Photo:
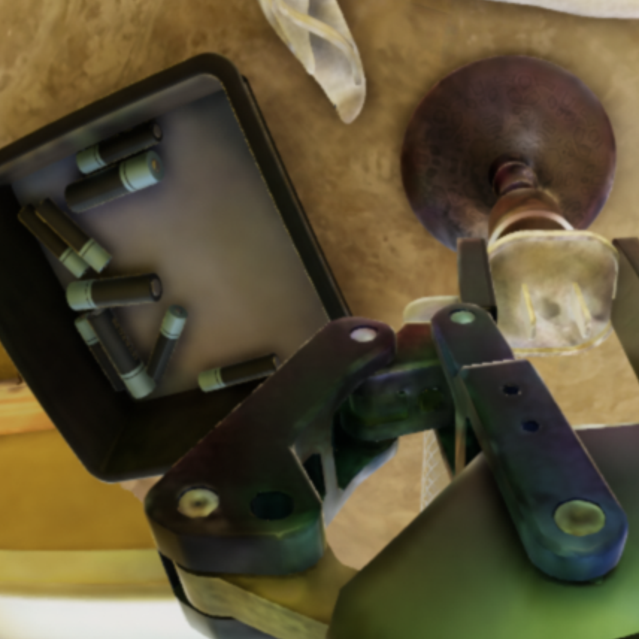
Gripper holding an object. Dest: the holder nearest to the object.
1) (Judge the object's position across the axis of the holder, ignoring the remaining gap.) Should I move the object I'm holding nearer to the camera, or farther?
I should move it farther.
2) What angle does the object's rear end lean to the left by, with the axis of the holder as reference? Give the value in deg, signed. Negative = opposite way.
-1
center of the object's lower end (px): (547, 292)
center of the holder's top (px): (533, 254)
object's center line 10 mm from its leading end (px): (554, 311)
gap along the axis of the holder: 42 mm
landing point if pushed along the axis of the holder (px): (529, 226)
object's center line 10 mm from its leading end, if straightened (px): (553, 312)
